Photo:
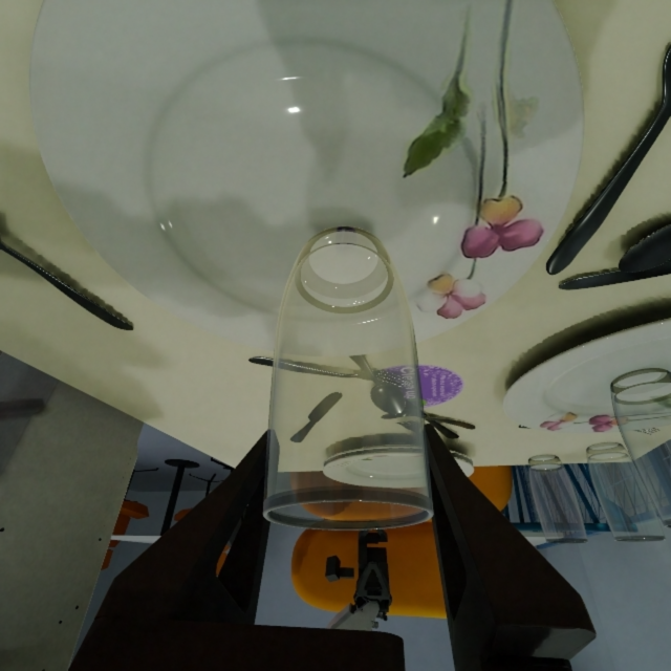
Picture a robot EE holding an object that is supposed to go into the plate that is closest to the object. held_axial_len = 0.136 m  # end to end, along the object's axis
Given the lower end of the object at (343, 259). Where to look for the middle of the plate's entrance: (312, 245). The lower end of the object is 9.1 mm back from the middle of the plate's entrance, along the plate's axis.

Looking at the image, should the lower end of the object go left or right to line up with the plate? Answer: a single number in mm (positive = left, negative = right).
18.6
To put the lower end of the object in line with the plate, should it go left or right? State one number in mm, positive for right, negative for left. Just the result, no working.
-18.6
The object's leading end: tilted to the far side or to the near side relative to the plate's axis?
Far side
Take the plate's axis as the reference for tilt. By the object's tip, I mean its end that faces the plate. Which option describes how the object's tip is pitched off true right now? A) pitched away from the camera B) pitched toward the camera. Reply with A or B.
A
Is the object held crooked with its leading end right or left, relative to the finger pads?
Left
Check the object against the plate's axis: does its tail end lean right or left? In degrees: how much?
Right, 1°
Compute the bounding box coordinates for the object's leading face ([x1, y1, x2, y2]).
[301, 224, 385, 288]
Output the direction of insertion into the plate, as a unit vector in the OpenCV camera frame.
[0.03, -0.84, 0.55]
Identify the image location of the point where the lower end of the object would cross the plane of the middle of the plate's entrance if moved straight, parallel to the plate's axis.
(343, 248)
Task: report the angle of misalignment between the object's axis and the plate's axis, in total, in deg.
3°
